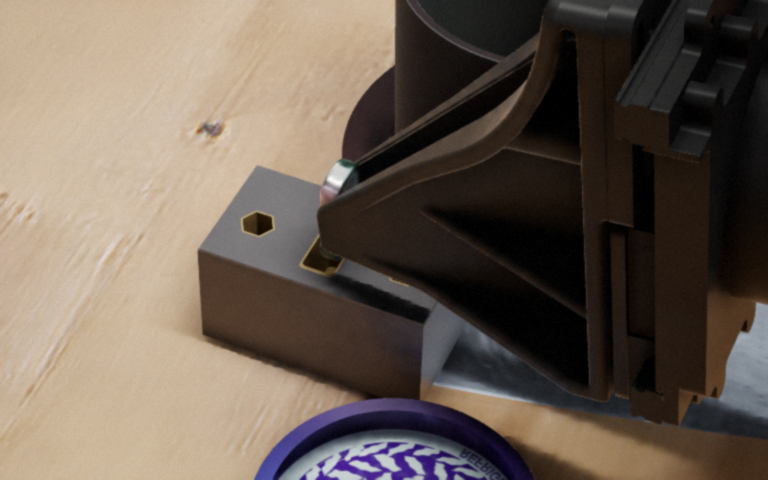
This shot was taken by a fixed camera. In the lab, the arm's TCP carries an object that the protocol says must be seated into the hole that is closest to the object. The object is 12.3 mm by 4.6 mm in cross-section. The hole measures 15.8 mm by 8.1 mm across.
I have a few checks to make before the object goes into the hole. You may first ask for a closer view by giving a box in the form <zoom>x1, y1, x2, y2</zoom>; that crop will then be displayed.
<zoom>260, 160, 470, 370</zoom>
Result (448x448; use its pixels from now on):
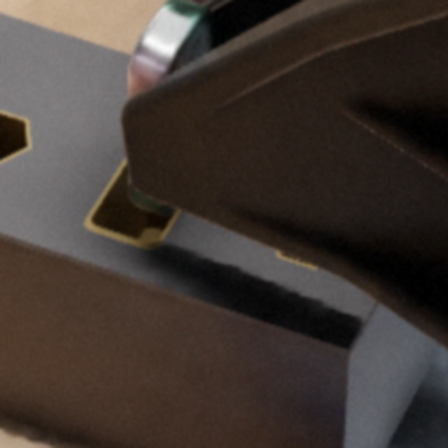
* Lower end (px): (171, 189)
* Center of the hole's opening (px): (151, 187)
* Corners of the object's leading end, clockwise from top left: (173, 152), (210, 165), (168, 227), (131, 213)
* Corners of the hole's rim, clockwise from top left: (147, 130), (213, 152), (154, 245), (87, 223)
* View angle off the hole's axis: 44.1°
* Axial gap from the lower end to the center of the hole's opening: 1.5 mm
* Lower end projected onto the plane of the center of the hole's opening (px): (171, 198)
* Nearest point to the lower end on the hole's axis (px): (151, 177)
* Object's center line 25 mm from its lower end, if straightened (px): (172, 25)
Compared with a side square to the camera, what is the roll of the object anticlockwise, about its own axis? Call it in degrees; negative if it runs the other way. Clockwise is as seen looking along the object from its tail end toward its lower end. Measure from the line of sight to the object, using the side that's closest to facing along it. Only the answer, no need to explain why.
-26.6
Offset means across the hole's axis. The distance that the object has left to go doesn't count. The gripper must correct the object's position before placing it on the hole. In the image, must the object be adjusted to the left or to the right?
To the left
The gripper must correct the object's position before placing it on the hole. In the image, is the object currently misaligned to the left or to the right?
To the right
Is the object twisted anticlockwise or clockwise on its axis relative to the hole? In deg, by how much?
Clockwise, 2.2°
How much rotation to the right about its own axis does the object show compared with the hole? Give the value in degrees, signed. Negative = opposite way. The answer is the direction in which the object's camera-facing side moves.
-2.2
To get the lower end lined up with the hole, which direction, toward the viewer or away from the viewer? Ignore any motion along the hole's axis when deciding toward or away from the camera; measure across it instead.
Away
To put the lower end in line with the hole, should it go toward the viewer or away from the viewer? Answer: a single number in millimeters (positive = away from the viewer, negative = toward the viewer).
1.7
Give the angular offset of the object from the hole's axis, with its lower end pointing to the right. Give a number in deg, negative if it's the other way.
0.5
